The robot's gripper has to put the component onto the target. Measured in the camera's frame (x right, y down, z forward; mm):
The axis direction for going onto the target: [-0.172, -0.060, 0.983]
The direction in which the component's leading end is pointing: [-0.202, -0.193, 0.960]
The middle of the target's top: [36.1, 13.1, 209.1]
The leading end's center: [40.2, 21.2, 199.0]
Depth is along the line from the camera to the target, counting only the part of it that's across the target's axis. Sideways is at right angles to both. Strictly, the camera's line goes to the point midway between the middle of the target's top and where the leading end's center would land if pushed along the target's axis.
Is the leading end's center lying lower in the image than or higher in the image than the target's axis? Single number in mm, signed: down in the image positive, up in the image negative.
+6.1
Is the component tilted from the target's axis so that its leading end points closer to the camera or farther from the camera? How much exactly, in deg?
closer, 5°
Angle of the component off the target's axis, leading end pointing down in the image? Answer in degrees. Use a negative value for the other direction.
-6
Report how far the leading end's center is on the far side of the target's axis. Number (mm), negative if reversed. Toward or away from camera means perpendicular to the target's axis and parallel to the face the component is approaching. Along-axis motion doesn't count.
+4.9
